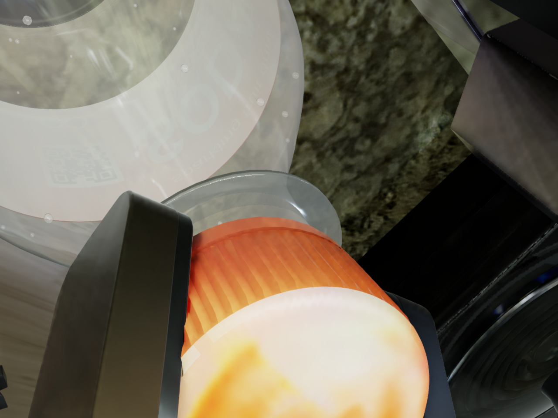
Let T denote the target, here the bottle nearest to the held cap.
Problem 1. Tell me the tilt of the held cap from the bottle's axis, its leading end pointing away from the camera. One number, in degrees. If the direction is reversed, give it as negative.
19
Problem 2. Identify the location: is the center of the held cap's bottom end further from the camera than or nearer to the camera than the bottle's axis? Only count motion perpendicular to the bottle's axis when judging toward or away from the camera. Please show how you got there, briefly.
Leading end at (249,334), bottle at (230,285)
Gap along the axis ≈ 8.5 mm
Pushed straight on, it lands at (222,285)
Its miss has a component of 3.3 px nearer to the camera
Scale that way ≈ 5.08 px/mm
Offset = 3.3 / 5.08 = 0.6 mm
=> Nearer
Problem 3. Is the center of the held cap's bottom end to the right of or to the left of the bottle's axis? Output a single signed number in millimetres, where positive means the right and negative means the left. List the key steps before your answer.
Leading end at (249,334), bottle at (230,285)
Gap along the axis ≈ 8.5 mm
Pushed straight on, it lands at (222,285)
Its miss has a component of 6.3 px to the left
Scale that way ≈ 8.0 px/mm
Offset = 6.3 / 8.0 = 0.8 mm
=> -0.8
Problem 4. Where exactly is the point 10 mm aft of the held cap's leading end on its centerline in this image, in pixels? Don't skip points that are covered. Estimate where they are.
(277,385)
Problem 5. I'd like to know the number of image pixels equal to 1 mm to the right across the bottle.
8.0
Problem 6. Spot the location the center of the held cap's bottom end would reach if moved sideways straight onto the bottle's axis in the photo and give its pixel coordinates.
(257,334)
